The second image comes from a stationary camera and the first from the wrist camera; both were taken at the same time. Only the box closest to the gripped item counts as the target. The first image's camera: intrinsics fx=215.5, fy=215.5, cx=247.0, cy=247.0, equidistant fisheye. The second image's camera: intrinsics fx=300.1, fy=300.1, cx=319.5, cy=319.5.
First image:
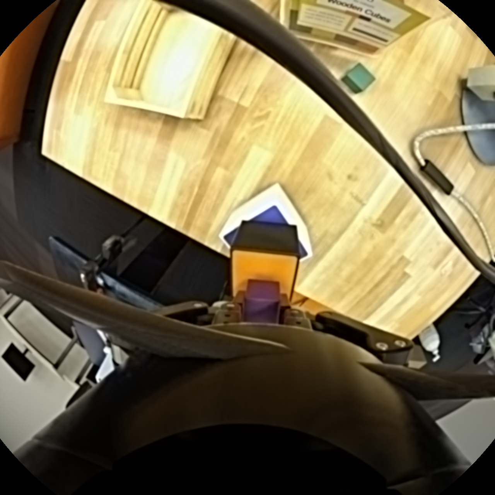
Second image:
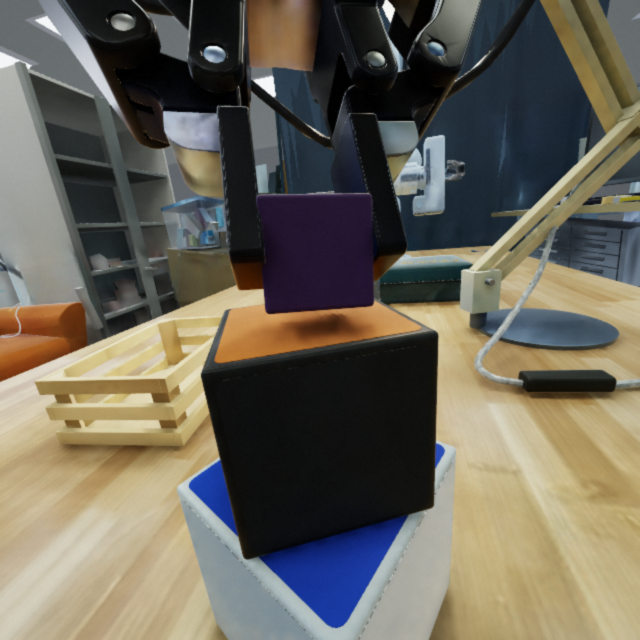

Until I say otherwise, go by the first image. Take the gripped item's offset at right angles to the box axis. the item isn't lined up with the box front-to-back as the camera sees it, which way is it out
back, away from the camera
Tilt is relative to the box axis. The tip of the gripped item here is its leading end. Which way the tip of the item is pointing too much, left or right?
It points too much to the left.
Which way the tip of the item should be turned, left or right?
It should be turned to the right.
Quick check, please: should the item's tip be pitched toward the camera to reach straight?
Yes
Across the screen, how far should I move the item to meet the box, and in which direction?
1 mm to the left
